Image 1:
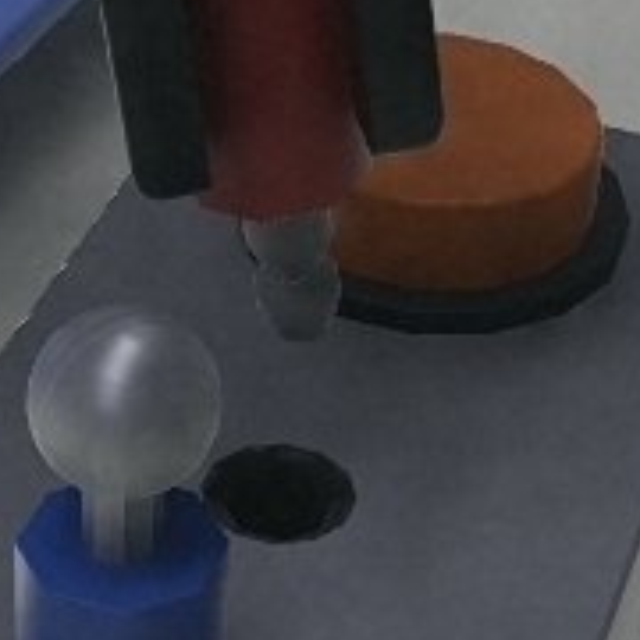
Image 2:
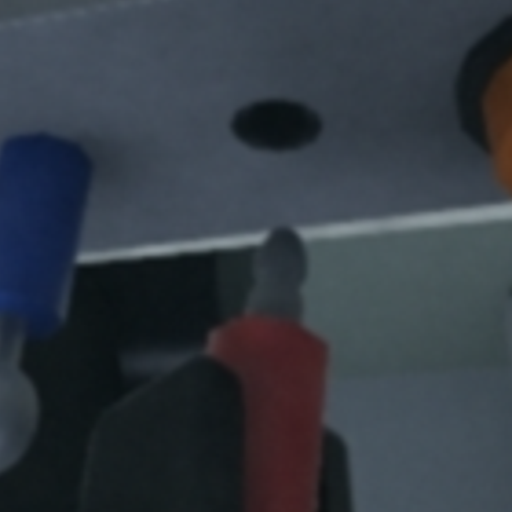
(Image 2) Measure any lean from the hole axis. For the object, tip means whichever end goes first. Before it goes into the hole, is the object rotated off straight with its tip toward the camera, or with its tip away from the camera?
It's rotated with its tip away from the camera.

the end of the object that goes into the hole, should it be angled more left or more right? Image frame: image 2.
left

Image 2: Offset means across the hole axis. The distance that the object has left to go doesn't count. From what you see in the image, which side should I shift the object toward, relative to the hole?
The left

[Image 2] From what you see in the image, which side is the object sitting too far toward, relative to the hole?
The right
